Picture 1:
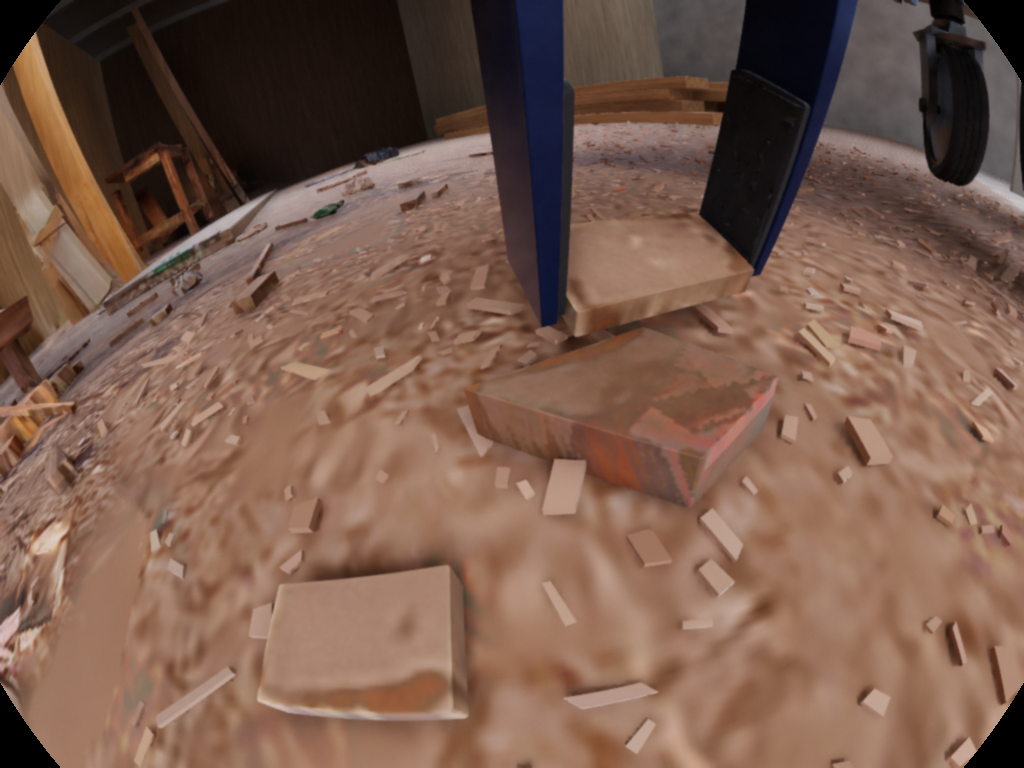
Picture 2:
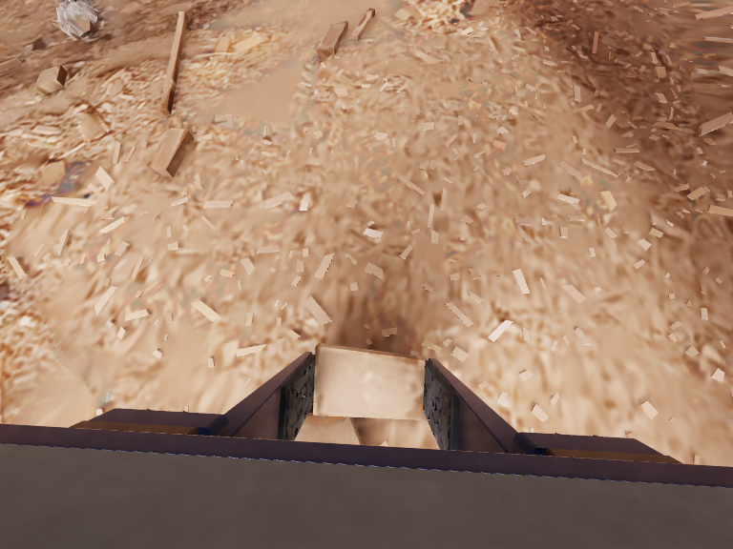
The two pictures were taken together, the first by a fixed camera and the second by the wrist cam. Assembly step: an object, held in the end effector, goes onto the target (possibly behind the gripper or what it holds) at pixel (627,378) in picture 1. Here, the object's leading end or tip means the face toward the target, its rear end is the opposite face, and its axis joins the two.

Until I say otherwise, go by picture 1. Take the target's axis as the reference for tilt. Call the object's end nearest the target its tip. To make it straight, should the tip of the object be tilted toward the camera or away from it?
The tip should be tilted 15° toward the camera.
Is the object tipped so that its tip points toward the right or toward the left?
Its tip points toward the left.
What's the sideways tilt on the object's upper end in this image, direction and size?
Right, 10°
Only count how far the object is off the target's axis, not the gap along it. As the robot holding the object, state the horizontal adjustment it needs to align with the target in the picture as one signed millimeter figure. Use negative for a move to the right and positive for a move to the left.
+3.1 mm
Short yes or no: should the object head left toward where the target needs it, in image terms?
Yes
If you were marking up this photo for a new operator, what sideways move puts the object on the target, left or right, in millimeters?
Left, 3.1 mm
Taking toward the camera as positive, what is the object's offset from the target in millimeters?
-41.0 mm
